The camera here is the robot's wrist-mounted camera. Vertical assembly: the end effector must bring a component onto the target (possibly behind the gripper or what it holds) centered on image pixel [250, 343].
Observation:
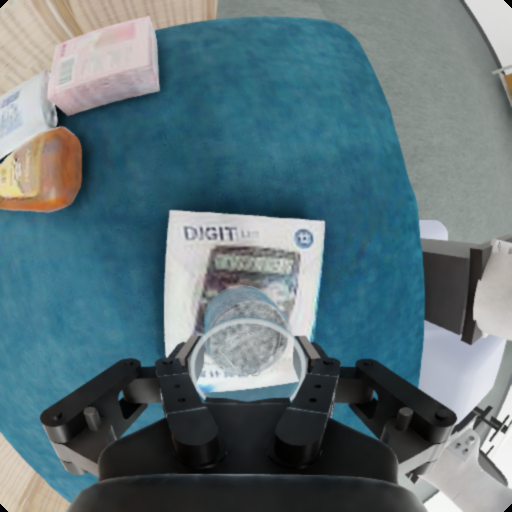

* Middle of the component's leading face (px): x=248, y=367
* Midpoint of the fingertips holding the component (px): x=248, y=352
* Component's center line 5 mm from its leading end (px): x=248, y=371
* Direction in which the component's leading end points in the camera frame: [-0.02, -0.02, 1.00]
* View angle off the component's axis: 27°
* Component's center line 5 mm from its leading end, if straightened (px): x=249, y=372
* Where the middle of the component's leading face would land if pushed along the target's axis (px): x=239, y=343
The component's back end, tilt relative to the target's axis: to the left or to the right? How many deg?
Left, 9°
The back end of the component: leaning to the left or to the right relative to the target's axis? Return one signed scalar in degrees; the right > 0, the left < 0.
-9
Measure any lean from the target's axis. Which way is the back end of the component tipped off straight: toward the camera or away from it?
The back end is tipped toward the camera.
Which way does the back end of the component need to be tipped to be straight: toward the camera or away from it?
The back end needs to be tipped away from the camera.
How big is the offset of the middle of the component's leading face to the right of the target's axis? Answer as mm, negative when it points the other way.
-6.6
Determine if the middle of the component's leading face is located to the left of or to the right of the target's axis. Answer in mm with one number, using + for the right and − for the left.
-6.6
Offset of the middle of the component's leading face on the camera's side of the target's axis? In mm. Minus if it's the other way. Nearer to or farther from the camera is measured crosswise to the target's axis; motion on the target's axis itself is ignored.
+2.4
